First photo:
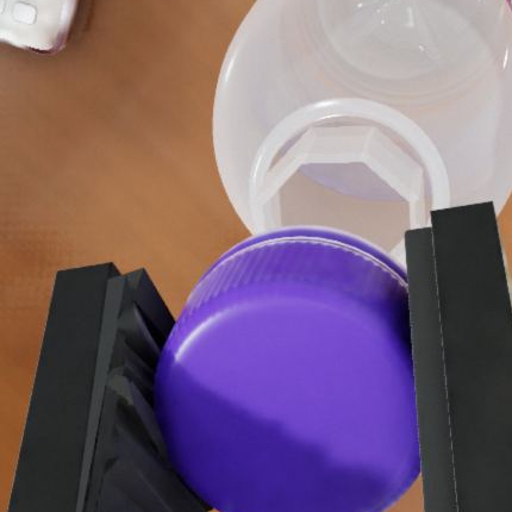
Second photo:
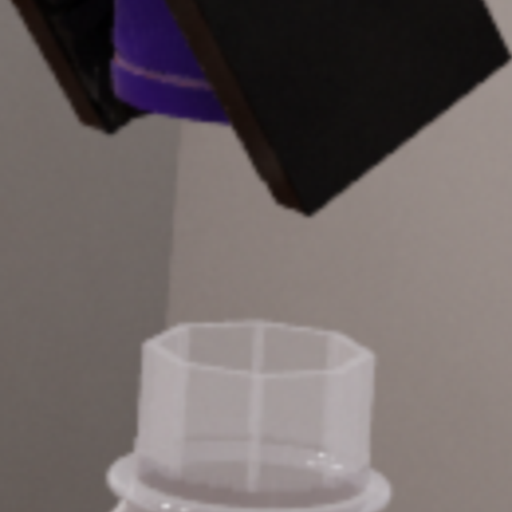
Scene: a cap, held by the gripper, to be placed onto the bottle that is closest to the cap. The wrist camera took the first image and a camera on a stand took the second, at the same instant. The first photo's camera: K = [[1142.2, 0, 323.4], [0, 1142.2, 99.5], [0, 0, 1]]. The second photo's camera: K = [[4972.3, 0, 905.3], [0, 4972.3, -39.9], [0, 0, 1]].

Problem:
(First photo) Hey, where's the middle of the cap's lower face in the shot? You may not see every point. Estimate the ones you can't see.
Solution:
(311, 343)
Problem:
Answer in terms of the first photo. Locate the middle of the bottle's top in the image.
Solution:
(337, 233)
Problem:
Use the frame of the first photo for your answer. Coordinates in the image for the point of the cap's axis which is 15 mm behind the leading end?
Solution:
(292, 411)
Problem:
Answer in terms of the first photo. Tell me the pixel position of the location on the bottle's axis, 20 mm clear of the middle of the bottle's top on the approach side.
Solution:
(319, 293)
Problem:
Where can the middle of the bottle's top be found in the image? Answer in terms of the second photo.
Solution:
(259, 347)
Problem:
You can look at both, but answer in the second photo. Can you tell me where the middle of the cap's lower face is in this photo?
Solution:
(252, 98)
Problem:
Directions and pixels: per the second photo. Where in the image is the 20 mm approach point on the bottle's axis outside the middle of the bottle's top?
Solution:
(272, 167)
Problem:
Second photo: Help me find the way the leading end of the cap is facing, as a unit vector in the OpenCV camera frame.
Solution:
[-0.08, 0.98, 0.17]
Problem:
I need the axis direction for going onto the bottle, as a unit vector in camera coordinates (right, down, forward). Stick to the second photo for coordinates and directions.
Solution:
[-0.09, 0.98, 0.16]
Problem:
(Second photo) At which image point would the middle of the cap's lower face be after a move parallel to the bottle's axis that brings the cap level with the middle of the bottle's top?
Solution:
(233, 347)
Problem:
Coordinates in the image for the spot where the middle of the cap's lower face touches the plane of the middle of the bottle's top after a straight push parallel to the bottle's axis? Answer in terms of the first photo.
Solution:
(336, 252)
